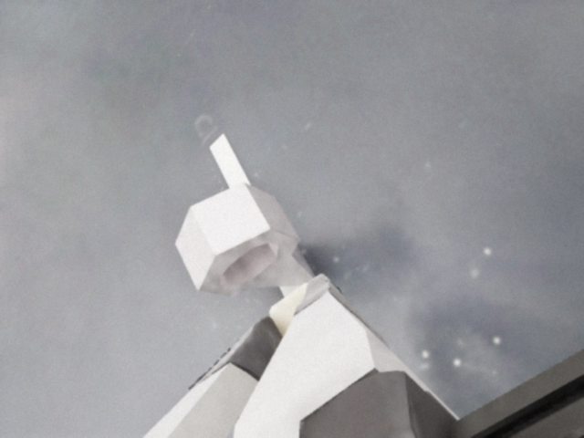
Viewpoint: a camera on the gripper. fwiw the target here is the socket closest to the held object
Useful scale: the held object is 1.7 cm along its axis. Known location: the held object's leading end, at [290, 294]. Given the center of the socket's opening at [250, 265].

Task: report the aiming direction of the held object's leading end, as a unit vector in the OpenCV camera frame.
[-0.52, -0.82, 0.26]
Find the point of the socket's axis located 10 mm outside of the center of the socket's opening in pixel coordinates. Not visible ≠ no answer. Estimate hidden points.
[265, 293]
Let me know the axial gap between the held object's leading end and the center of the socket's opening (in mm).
16.1
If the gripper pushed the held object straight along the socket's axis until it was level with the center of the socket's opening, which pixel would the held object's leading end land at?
[264, 248]
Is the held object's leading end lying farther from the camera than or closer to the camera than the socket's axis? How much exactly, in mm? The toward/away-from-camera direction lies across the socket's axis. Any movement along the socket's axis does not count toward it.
4.6 mm closer
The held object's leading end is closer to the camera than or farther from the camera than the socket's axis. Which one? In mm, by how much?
4.6 mm closer
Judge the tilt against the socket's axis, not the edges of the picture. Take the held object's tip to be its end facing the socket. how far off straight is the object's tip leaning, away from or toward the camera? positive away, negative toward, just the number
-13°
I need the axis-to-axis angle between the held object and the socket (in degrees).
14
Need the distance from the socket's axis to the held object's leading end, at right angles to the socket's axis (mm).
7.6
